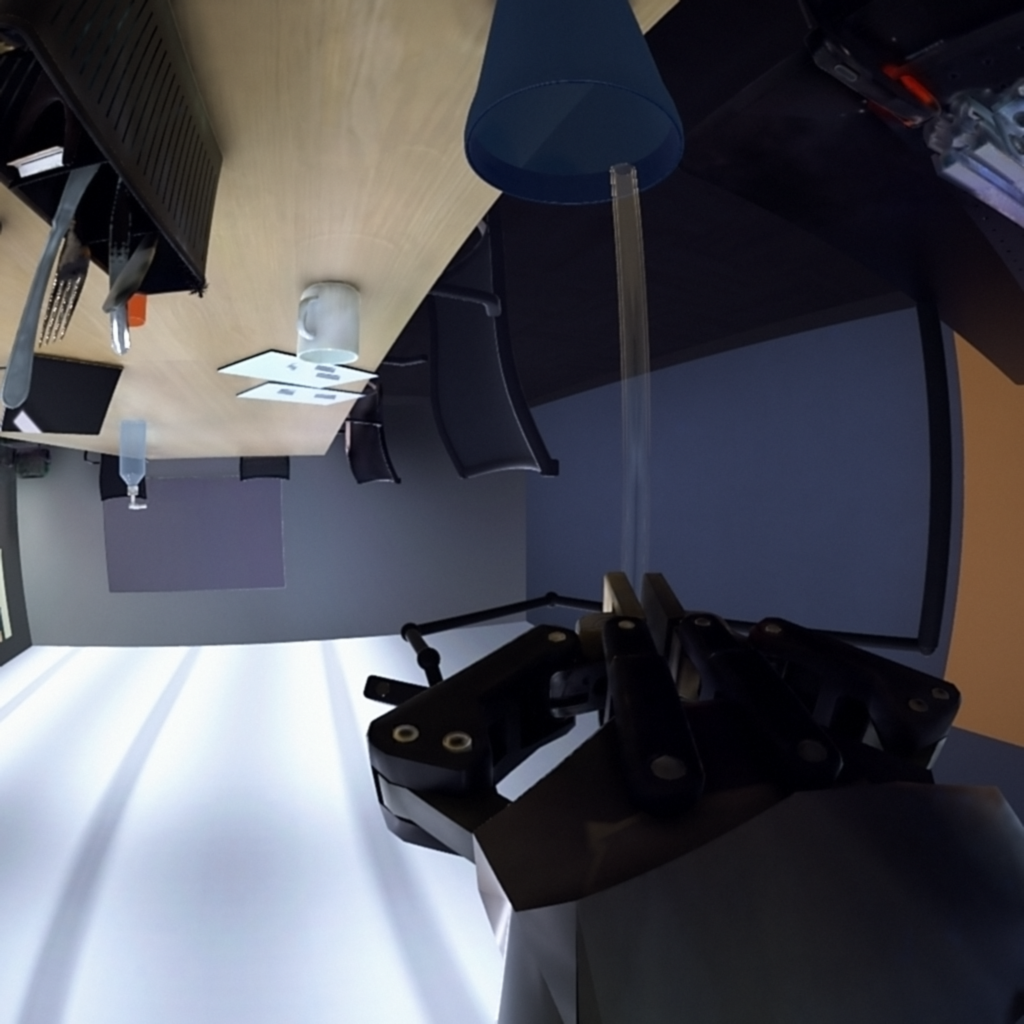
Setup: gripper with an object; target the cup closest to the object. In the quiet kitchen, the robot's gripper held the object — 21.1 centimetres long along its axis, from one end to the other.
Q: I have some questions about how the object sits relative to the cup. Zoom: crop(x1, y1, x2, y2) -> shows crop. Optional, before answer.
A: crop(340, 0, 850, 510)
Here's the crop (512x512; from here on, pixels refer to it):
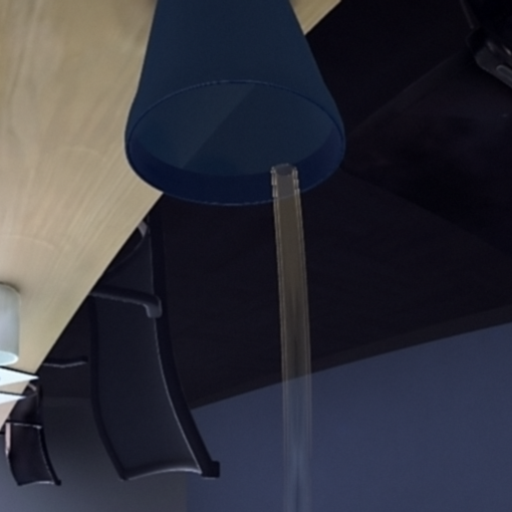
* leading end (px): x=284, y=170
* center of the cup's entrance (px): x=235, y=152
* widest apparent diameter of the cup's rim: 212 px
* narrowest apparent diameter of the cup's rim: 120 px
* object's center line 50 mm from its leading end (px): x=293, y=287
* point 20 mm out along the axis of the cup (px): x=238, y=193
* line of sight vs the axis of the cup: 53°
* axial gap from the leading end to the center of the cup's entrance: 11 mm
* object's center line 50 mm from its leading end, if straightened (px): x=294, y=286
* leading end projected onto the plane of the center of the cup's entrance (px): x=281, y=148
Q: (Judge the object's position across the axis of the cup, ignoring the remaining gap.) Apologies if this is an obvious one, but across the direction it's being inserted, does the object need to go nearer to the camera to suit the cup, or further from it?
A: further
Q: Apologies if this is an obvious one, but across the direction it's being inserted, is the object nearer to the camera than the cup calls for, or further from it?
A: nearer
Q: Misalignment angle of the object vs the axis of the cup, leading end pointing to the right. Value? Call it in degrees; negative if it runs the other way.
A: 1
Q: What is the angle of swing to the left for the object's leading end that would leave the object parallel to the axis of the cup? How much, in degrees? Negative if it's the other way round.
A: 1
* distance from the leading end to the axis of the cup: 18 mm
